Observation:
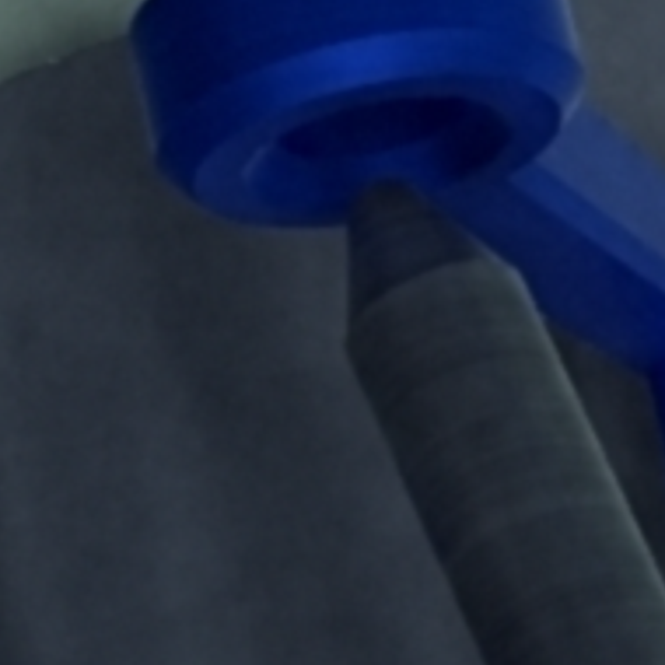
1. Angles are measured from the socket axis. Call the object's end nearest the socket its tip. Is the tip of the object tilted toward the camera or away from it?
away
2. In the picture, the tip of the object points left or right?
left
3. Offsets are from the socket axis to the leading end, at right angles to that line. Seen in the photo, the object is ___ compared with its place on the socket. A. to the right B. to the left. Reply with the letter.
B
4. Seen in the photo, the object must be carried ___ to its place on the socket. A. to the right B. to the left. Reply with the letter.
A
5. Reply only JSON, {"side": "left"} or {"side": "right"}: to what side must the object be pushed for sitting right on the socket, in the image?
{"side": "right"}
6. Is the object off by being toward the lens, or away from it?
Toward the lens, 2 mm.
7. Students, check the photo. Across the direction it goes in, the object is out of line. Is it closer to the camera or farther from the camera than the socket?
Closer
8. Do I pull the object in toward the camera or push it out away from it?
Push it out away from the camera, 2 mm.
